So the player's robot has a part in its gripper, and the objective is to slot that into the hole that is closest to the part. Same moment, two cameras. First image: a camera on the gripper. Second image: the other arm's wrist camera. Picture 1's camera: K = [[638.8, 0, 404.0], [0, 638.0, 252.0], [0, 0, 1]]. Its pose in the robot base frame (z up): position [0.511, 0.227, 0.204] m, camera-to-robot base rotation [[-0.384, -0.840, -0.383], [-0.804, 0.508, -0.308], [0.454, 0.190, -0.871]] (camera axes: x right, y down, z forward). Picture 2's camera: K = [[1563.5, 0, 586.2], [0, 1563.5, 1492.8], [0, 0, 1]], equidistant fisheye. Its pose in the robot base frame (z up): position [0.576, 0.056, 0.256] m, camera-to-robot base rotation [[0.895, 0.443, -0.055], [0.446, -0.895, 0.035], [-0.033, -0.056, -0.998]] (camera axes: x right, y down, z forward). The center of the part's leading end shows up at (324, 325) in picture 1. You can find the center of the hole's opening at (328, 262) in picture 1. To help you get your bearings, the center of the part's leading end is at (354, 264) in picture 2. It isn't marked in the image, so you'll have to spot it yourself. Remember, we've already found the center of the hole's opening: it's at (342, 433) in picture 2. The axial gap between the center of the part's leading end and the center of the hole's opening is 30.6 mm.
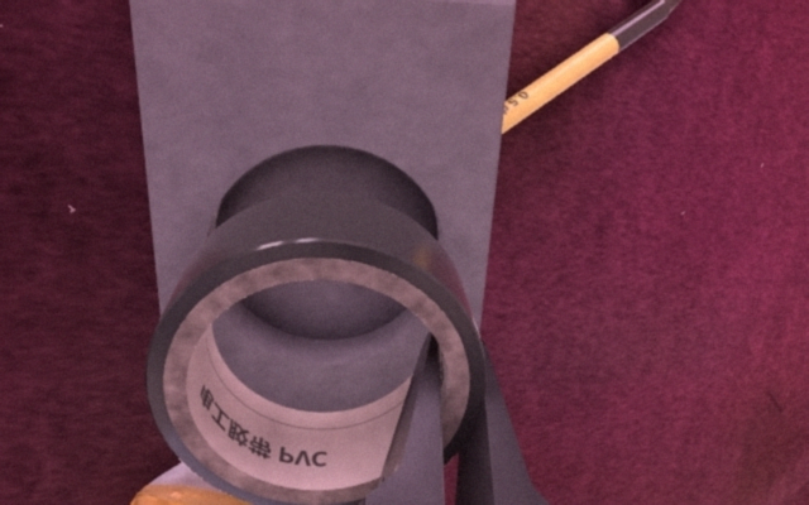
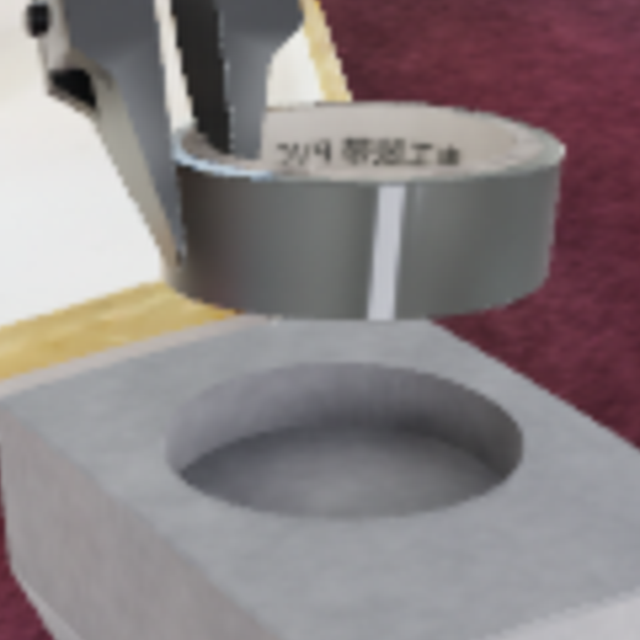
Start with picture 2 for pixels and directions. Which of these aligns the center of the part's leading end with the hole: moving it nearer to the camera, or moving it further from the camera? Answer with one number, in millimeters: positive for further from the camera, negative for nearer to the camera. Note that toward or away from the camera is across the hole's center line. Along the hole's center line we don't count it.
-1
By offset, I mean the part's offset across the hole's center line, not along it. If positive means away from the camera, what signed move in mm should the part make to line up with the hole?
-1 mm
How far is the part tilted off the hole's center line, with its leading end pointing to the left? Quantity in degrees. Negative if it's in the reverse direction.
-1.4
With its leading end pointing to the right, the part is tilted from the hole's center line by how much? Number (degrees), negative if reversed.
1.4
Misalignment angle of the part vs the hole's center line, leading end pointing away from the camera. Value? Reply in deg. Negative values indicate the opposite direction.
-3.5
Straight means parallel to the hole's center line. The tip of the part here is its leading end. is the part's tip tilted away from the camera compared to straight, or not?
no
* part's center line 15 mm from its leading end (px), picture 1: (321, 370)
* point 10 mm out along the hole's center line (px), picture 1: (327, 279)
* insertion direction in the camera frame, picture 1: [-0.10, -0.37, 0.92]
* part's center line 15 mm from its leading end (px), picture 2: (359, 175)
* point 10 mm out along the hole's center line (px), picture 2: (346, 381)
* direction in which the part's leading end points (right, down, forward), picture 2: [-0.12, 0.46, 0.88]
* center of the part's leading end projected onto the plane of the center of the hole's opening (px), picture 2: (342, 431)
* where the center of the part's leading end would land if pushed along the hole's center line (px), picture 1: (326, 265)
